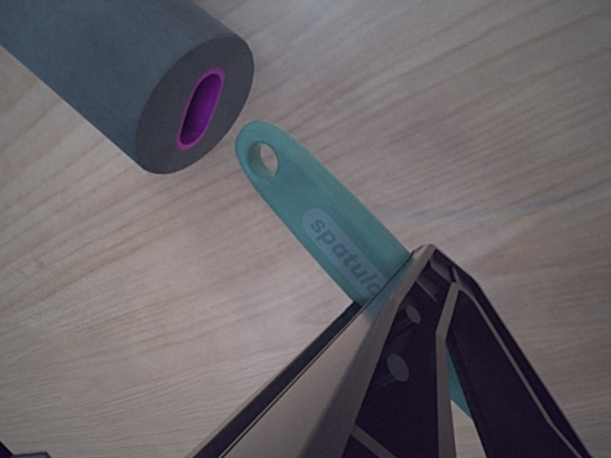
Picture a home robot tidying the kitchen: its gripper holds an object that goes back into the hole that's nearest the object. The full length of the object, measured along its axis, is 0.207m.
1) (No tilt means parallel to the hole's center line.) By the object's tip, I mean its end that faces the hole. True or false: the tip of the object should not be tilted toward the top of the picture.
True
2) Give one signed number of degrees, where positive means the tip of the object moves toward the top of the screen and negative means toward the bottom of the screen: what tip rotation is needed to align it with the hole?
-8
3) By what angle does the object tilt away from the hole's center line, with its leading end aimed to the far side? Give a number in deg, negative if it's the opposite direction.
-5
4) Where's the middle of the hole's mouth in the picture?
[200, 111]
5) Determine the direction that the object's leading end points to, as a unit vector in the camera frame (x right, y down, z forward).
[-0.68, -0.73, 0.06]
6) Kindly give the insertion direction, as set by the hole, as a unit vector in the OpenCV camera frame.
[-0.76, -0.63, 0.16]
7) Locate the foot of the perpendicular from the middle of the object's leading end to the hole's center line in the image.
[235, 140]
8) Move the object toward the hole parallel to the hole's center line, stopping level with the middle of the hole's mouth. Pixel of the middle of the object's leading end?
[206, 101]
